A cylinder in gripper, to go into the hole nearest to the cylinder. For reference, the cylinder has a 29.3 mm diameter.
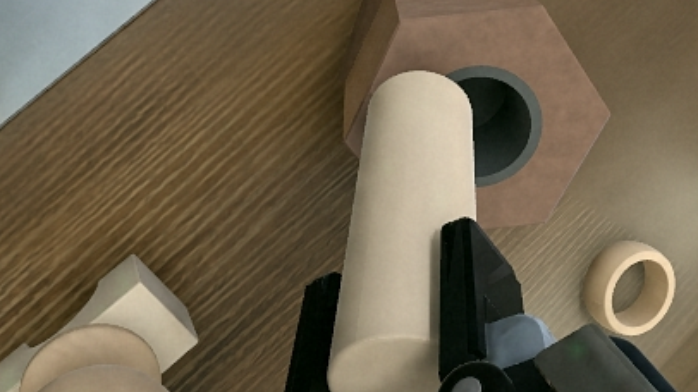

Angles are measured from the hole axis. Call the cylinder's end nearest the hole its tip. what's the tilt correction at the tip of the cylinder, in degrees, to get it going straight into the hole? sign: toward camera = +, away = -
-11.7°

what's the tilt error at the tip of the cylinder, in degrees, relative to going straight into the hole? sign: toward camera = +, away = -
+11.7°

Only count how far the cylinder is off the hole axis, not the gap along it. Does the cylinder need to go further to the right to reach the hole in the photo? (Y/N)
Y

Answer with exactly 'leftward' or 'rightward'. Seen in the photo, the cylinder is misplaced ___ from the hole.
leftward

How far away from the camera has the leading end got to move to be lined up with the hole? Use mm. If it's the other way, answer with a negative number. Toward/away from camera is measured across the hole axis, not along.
11.5

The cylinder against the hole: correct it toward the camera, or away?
away

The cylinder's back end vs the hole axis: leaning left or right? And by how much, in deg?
Left, 10.2 degrees

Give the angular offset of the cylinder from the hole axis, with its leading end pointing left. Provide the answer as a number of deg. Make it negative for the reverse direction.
-10.2

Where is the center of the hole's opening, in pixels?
(477, 128)

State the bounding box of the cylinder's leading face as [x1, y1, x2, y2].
[368, 69, 471, 154]

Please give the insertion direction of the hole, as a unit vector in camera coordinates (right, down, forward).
[-0.04, -0.39, 0.92]

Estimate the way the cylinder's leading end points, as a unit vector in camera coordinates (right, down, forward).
[0.06, -0.60, 0.79]

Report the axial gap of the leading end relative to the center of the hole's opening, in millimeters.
4.1 mm

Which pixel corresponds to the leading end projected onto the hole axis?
(479, 133)

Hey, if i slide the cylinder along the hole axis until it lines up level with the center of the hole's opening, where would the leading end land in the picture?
(418, 108)

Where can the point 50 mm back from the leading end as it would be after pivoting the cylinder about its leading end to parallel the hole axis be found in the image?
(437, 192)

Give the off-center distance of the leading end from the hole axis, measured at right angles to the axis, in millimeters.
18.5 mm
